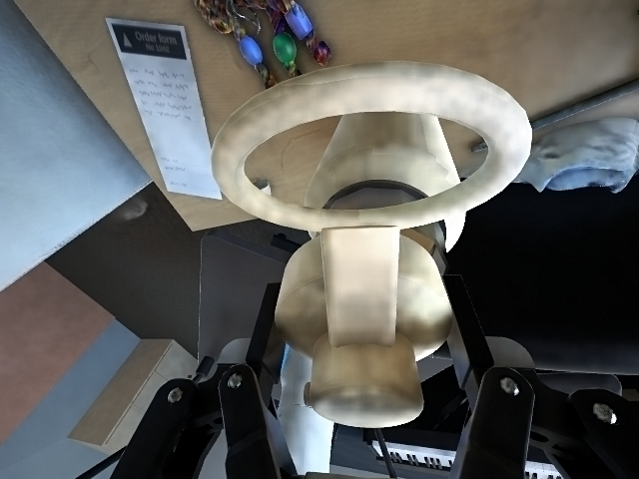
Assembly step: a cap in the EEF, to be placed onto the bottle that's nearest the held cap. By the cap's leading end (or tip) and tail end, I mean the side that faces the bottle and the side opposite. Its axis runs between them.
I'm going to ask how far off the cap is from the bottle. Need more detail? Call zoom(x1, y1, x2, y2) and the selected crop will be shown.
zoom(220, 180, 500, 460)
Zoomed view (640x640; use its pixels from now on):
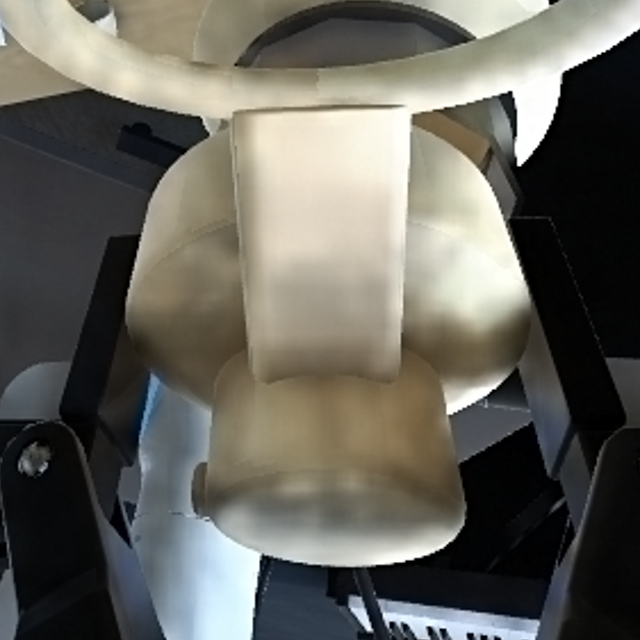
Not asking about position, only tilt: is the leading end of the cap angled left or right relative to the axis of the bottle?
Left
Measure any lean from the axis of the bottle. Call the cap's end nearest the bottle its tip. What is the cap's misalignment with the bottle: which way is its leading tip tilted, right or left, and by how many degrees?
Left, 8 degrees
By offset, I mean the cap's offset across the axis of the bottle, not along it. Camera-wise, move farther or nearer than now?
Nearer
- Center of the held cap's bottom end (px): (317, 242)
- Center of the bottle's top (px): (354, 209)
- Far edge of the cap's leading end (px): (309, 337)
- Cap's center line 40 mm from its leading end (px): (325, 440)
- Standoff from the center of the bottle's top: 6.0 mm
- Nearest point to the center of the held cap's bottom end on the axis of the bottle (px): (352, 231)
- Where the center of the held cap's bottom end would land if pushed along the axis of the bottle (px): (319, 220)
